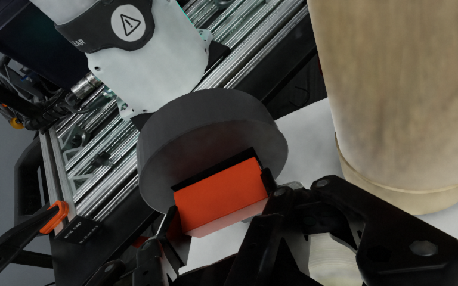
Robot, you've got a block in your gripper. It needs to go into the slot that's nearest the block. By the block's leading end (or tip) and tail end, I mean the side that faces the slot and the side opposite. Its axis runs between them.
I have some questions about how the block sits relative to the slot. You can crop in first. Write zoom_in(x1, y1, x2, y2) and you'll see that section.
zoom_in(130, 80, 310, 260)
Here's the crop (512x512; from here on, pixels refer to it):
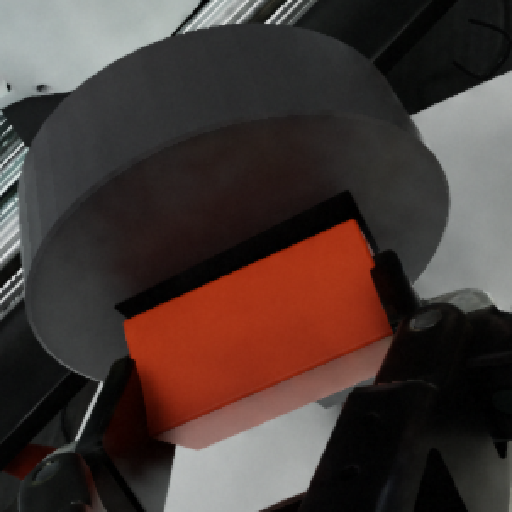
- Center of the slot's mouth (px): (253, 277)
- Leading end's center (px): (254, 287)
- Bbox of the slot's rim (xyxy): [112, 188, 380, 353]
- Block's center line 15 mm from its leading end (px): (273, 343)
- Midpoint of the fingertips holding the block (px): (267, 330)
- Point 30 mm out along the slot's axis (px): (289, 384)
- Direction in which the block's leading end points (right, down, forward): [-0.31, -0.80, 0.52]
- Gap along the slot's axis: 4.4 mm
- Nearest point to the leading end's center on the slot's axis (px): (257, 291)
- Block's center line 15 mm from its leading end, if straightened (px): (272, 339)
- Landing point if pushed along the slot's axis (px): (249, 273)
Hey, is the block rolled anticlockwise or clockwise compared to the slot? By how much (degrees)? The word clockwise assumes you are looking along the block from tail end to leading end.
0°
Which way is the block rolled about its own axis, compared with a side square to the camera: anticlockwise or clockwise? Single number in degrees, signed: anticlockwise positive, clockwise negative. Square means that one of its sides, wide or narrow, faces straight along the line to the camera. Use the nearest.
13
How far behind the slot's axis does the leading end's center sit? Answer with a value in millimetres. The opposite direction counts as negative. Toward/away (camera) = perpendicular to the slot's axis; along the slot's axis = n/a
-2.2
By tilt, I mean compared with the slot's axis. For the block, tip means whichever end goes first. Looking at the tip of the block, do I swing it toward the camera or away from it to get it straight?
Away
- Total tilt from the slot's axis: 10°
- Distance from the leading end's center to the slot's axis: 2.3 mm
